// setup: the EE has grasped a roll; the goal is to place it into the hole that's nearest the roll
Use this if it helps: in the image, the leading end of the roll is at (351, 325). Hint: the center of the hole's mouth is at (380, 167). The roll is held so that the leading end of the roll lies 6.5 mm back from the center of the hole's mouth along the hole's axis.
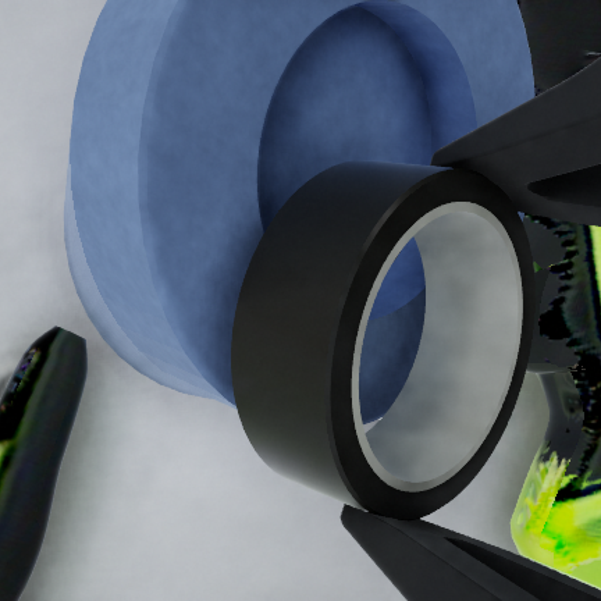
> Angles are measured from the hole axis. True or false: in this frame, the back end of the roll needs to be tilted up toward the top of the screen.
False

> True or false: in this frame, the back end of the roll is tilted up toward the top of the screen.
True

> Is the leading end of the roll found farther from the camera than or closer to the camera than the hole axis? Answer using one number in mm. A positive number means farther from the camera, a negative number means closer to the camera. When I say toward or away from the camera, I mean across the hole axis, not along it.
-5.6

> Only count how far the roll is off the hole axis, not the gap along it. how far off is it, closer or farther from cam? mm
closer, 5.6 mm

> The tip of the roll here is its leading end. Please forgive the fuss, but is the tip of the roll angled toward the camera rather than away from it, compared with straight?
Yes

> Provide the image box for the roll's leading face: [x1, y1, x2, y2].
[229, 160, 445, 484]

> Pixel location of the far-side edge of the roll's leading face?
(440, 335)

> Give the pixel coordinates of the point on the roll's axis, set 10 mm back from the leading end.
(402, 337)

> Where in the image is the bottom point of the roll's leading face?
(320, 484)

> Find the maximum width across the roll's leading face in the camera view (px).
330

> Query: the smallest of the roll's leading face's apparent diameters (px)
207

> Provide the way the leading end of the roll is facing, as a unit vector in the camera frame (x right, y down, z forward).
[-0.75, -0.17, 0.63]

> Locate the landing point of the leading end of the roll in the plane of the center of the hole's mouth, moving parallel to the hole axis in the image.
(322, 315)

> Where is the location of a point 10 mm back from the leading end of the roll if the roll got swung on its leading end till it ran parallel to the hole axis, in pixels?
(399, 340)
